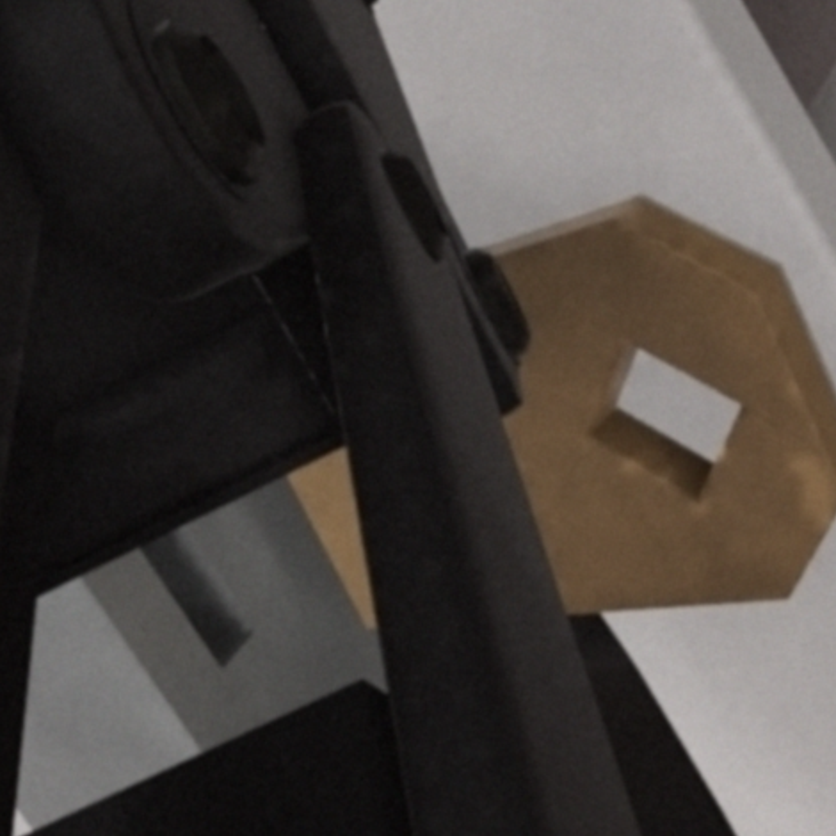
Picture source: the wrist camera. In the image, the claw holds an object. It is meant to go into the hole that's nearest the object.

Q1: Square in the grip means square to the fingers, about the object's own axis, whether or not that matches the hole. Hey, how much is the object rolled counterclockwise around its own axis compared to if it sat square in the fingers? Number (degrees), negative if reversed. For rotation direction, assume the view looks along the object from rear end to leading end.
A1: -2
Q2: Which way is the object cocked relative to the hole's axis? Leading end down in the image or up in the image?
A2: up
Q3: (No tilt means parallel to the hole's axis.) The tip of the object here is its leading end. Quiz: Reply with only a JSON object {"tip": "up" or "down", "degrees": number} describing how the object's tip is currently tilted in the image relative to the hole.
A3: {"tip": "up", "degrees": 6}
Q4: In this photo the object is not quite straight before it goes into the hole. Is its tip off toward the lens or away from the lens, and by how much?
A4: Away from the lens, 6°
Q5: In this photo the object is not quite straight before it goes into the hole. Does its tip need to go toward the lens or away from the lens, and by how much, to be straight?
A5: Toward the lens, 6°
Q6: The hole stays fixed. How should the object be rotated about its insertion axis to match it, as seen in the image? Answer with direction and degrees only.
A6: counterclockwise 3 degrees
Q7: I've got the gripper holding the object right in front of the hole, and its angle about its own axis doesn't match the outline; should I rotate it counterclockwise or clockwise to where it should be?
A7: Rotate it 3° counterclockwise.
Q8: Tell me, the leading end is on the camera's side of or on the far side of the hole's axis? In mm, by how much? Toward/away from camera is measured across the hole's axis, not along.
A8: far side, 5 mm
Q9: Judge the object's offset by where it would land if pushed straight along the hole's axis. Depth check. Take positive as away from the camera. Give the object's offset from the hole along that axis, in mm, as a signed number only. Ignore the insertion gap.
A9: +5
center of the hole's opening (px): [153, 522]
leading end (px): [310, 476]
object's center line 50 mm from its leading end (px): [695, 402]
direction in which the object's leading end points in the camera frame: [-0.71, 0.23, 0.66]
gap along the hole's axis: 21 mm
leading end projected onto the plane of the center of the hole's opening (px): [188, 520]
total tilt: 8 degrees
